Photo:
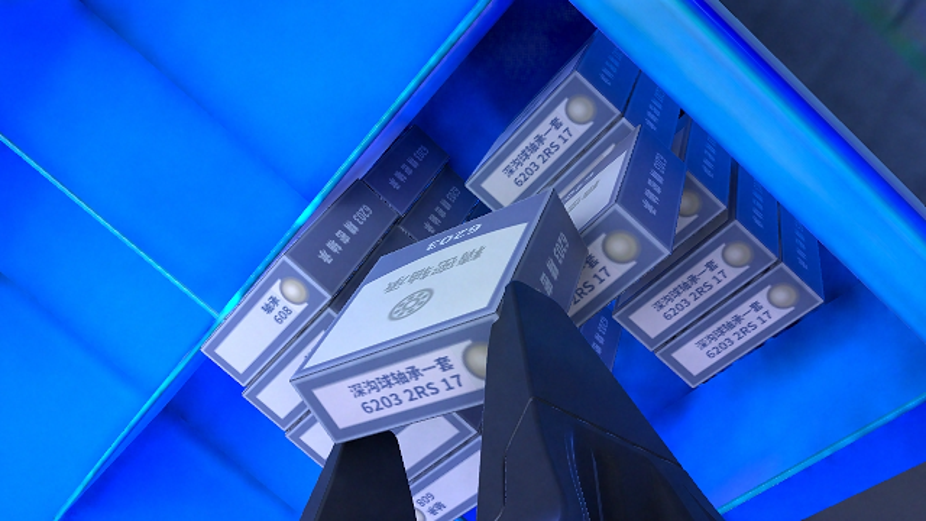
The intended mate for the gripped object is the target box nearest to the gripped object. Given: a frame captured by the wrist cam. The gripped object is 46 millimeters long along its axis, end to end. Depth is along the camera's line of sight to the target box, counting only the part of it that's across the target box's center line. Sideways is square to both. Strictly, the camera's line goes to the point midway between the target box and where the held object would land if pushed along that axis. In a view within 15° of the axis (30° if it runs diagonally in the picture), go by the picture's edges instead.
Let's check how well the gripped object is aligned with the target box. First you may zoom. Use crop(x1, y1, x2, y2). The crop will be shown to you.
crop(310, 10, 770, 470)
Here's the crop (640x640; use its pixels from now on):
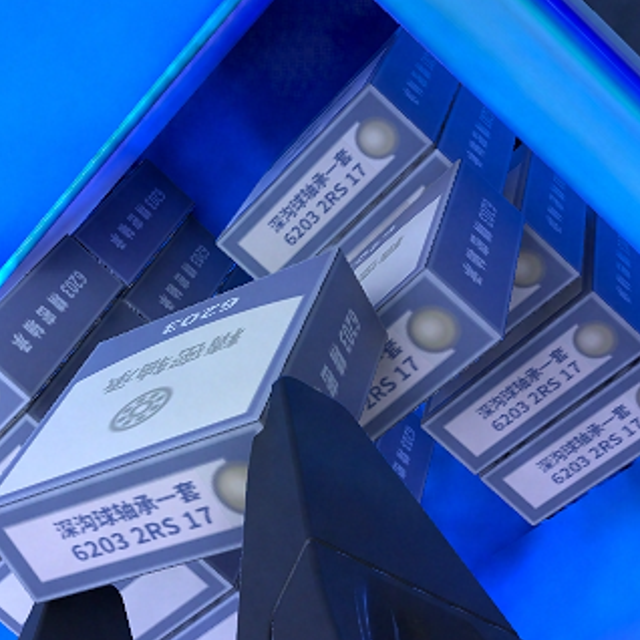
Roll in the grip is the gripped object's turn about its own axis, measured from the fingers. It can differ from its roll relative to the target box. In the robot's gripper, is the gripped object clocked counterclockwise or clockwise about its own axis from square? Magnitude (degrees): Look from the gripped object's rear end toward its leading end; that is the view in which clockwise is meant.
Clockwise, 20°
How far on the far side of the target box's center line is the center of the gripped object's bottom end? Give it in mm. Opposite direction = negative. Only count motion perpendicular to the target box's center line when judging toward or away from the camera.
5.3
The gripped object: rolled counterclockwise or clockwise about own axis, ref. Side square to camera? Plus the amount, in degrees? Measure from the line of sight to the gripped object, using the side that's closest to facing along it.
Clockwise, 35°
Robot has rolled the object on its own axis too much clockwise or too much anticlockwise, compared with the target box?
clockwise
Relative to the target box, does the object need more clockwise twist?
No.
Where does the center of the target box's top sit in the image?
(318, 196)
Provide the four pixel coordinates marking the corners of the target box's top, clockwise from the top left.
(369, 79), (437, 144), (273, 299), (211, 243)
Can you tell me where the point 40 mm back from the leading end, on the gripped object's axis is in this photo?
(151, 494)
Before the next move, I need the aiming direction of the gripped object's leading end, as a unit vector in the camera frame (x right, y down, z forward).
[0.29, -0.50, 0.82]
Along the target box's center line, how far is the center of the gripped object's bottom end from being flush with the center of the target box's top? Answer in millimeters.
47.0 mm
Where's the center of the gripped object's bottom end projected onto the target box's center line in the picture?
(250, 312)
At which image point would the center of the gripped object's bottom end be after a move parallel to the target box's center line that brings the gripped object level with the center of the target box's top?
(306, 219)
